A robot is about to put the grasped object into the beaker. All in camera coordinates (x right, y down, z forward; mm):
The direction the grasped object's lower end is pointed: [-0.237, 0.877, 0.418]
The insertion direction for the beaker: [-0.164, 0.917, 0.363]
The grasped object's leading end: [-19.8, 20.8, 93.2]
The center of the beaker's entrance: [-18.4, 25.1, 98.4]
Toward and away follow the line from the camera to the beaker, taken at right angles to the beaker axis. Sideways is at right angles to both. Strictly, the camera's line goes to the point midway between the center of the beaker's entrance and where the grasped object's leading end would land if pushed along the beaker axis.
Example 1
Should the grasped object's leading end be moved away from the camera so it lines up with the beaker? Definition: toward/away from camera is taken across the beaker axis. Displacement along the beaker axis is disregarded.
yes
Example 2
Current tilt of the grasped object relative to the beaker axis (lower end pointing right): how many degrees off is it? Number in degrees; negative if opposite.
-3.8
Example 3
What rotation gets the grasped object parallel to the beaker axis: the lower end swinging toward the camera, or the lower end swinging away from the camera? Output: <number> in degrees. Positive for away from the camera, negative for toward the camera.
-4.3
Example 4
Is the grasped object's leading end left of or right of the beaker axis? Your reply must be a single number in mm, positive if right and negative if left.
-2.7
